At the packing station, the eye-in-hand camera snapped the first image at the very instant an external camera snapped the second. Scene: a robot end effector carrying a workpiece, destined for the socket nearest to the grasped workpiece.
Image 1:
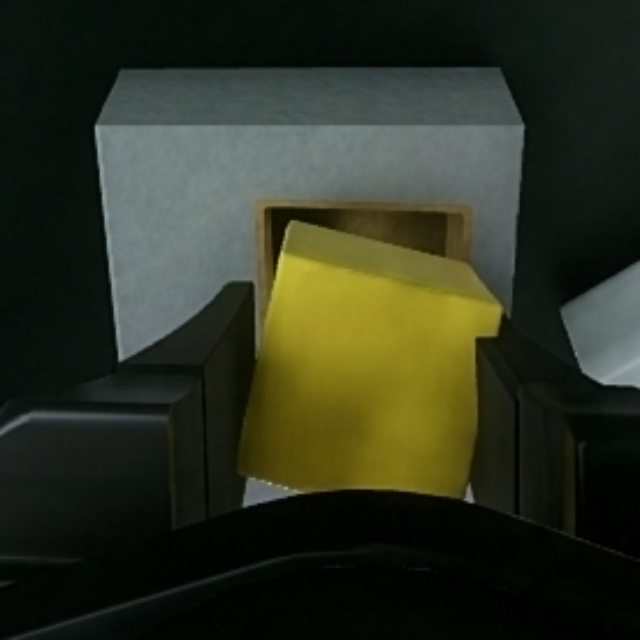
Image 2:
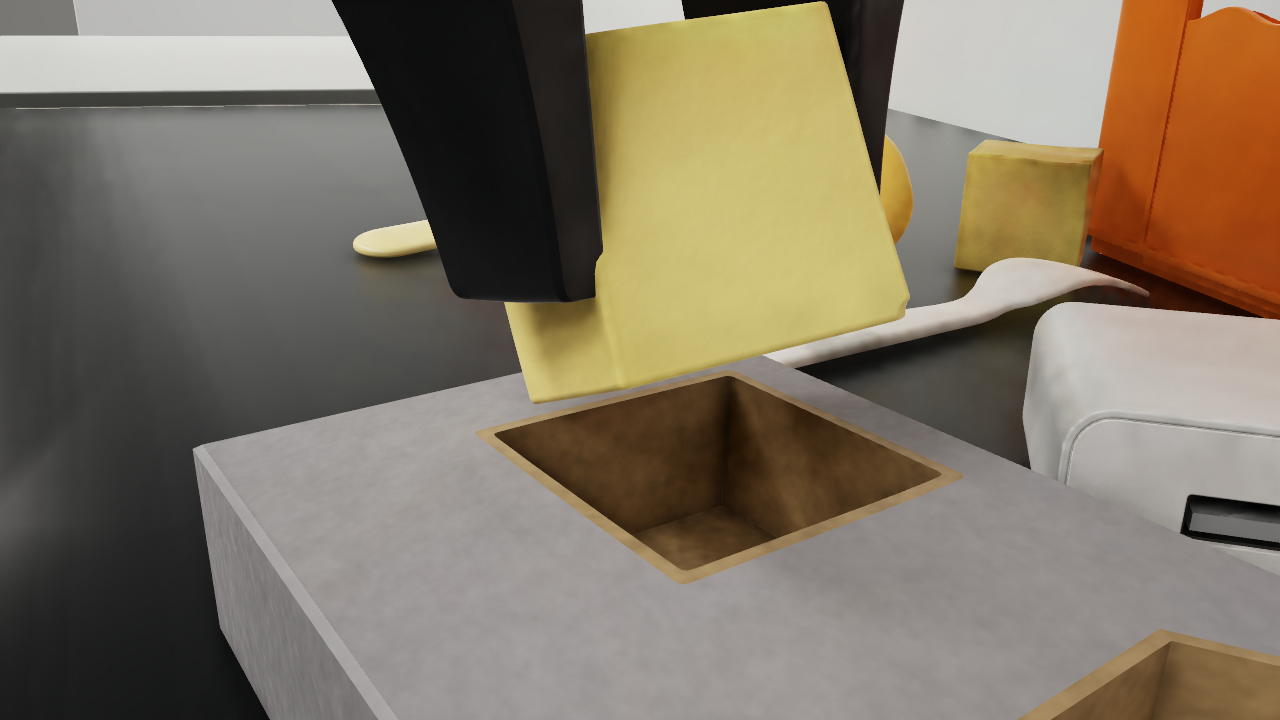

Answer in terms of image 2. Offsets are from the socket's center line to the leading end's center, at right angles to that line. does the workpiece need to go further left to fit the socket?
no
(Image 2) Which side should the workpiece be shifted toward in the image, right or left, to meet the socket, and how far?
Right, 0.8 mm
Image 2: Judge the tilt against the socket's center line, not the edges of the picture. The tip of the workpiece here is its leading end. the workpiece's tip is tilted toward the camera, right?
yes
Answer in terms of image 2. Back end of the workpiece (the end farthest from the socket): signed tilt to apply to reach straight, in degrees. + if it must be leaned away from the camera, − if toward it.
-19°
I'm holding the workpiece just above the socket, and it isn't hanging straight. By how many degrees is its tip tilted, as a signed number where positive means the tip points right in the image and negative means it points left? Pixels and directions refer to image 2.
16°
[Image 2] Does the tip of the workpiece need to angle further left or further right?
Further left
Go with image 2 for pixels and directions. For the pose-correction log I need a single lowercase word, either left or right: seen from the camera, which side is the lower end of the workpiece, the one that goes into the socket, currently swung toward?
right
